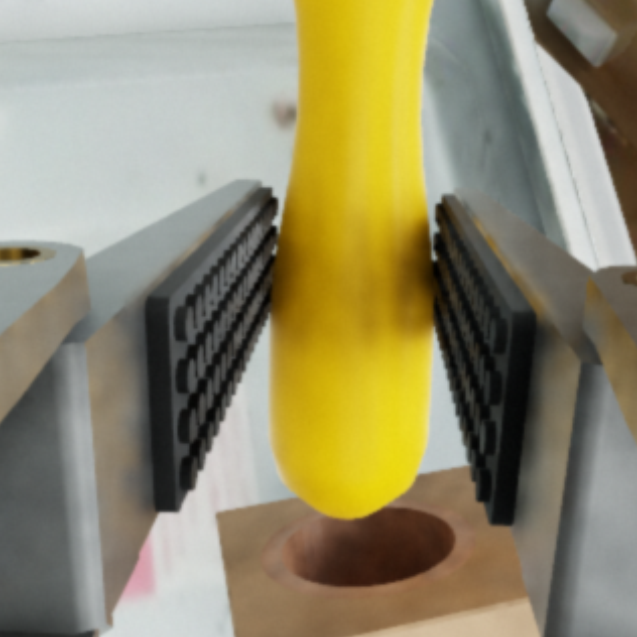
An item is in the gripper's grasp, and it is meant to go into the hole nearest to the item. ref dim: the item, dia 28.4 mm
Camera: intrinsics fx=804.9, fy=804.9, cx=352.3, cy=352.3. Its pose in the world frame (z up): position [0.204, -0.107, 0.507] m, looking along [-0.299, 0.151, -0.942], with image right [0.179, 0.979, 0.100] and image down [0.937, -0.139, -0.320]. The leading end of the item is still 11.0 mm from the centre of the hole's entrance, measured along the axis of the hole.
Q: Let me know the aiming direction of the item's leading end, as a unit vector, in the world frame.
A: [0.69, -0.07, -0.72]

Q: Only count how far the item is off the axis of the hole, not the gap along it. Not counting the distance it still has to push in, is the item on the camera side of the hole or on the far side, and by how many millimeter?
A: On the camera side, 1.9 mm.

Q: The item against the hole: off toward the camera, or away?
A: toward the camera

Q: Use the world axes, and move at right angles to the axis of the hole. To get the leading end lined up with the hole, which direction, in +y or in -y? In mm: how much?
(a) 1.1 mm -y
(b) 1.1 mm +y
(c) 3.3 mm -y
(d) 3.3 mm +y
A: d

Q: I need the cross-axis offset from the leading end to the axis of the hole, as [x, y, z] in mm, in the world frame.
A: [-0.7, 3.3, -1.2]

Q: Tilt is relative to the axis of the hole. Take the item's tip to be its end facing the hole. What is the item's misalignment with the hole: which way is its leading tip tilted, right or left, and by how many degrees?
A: Left, 6 degrees

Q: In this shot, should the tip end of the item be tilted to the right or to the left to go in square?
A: It should be tilted to the right.

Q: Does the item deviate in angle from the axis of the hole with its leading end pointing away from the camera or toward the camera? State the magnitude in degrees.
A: away, 15°
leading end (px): [346, 494]
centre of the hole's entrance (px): [368, 542]
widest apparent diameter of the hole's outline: 174 px
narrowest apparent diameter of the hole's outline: 78 px
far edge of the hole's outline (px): [363, 508]
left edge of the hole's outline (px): [281, 553]
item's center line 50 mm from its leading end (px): [351, 239]
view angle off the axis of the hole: 64°
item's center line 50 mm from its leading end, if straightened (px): [315, 225]
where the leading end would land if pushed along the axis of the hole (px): [352, 549]
